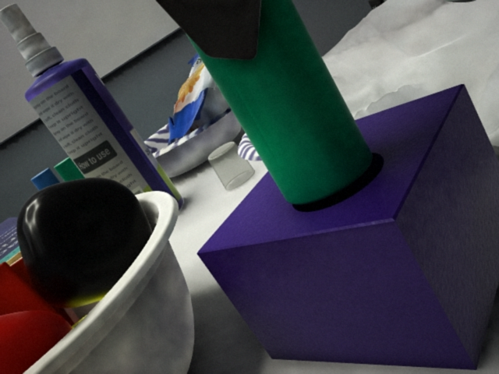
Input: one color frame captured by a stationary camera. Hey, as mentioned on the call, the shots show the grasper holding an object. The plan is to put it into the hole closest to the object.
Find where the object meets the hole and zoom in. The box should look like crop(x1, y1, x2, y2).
crop(220, 10, 460, 250)
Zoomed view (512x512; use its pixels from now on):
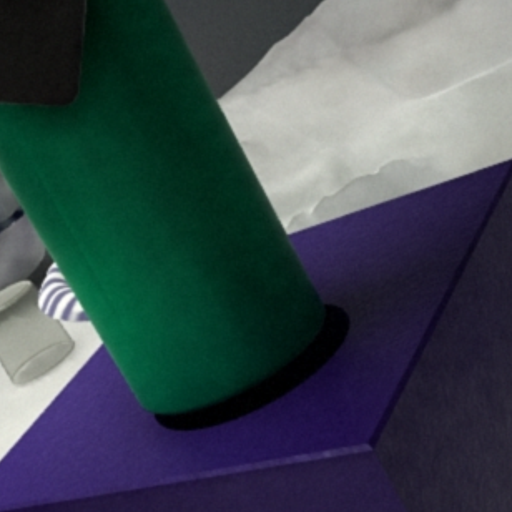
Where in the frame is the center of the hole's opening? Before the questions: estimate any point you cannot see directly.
[248, 364]
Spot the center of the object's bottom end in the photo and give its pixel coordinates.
[231, 356]
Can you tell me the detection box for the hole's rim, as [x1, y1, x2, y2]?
[154, 304, 348, 430]
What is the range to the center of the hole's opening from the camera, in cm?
15.2 cm
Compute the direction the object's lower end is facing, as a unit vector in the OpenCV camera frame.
[0.50, 0.81, 0.29]
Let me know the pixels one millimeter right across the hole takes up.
7.3
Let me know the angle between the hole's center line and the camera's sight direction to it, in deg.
68
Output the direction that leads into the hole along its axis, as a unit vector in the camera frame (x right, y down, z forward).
[0.51, 0.80, 0.30]
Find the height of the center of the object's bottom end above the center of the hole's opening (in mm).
1.2
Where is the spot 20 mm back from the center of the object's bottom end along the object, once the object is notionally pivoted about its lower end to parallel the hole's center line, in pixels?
[162, 236]
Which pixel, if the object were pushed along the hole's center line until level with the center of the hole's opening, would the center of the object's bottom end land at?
[235, 363]
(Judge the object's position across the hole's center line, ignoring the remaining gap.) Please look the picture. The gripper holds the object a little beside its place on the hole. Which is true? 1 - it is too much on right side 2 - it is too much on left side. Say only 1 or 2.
2
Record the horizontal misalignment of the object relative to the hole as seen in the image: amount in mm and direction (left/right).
1.5 mm left
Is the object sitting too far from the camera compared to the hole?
Yes
